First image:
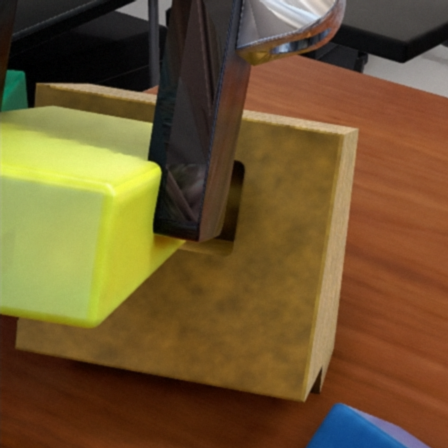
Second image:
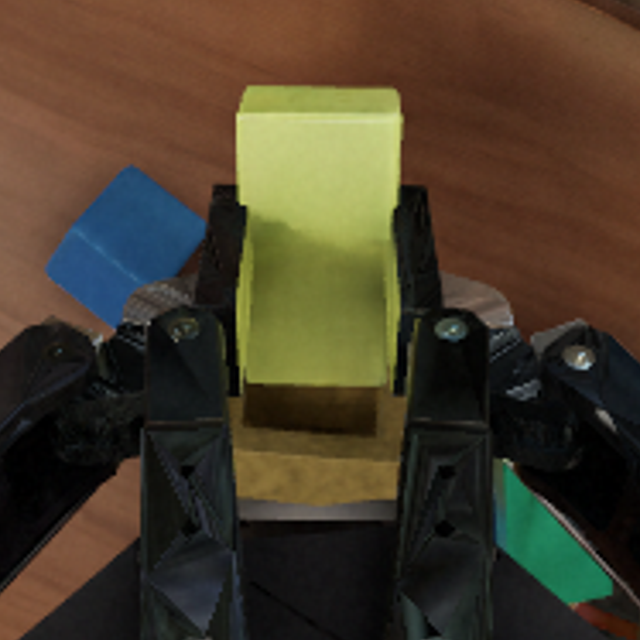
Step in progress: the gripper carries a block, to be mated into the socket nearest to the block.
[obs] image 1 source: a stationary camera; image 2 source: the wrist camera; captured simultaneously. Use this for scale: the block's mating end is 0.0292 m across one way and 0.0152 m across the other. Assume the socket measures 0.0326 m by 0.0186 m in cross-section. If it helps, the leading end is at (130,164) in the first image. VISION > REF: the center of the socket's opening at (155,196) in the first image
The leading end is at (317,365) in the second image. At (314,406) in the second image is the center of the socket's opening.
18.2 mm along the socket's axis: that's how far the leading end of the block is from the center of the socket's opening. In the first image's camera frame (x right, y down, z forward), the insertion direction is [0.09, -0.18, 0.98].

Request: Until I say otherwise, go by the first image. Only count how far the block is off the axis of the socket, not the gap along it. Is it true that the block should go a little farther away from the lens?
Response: Yes

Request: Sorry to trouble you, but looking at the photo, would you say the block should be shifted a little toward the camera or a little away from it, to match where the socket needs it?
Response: away

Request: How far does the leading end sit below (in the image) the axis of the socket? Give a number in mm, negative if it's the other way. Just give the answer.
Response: -7

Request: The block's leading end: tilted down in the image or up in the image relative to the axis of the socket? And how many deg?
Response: 3° up

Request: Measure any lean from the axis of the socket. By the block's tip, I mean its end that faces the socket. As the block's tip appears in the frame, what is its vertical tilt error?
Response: Tip tilted up

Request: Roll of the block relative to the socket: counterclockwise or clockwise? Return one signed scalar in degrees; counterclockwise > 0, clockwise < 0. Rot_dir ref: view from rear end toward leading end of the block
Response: -1

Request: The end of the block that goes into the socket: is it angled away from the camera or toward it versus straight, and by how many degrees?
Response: Away from the camera, 5°
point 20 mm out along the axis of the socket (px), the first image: (113,211)
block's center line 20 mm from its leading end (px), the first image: (90,181)
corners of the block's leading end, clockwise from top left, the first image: (46,103), (223,134), (211,223), (38,193)
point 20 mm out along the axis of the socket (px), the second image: (324,337)
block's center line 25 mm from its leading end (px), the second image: (318,265)
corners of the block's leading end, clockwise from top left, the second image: (250,343), (384,345), (388,388), (245,385)
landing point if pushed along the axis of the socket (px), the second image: (308,429)
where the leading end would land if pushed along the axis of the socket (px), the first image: (167,155)

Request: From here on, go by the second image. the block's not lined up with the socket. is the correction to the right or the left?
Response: to the right

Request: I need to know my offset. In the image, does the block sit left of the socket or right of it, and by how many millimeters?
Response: Left of it, 1 mm
